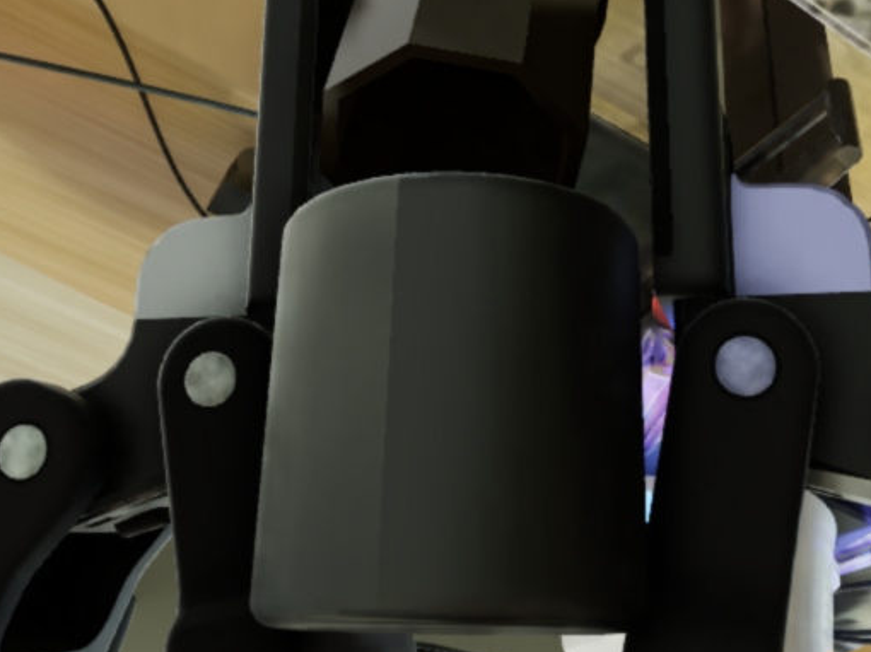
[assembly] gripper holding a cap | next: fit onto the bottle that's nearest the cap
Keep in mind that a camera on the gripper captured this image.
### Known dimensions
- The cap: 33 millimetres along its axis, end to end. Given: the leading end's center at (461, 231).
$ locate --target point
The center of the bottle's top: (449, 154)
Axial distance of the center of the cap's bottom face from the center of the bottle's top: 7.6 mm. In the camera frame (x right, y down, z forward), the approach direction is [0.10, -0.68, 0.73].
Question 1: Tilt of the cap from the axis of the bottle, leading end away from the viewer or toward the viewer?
Toward

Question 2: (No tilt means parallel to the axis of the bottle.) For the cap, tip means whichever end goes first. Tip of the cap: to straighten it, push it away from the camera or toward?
Away

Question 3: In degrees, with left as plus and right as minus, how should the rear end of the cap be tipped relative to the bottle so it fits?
+8.3°

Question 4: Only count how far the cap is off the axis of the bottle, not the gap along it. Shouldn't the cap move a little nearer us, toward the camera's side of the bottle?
Yes

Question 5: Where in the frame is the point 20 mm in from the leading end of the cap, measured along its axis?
(454, 461)

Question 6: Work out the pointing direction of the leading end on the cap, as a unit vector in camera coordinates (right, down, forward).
[0.01, -0.93, 0.37]

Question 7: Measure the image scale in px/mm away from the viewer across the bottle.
8.0

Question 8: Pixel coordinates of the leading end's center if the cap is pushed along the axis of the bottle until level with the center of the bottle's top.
(472, 174)

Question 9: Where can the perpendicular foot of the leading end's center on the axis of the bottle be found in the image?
(437, 212)

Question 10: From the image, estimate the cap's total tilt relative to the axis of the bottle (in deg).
25.4
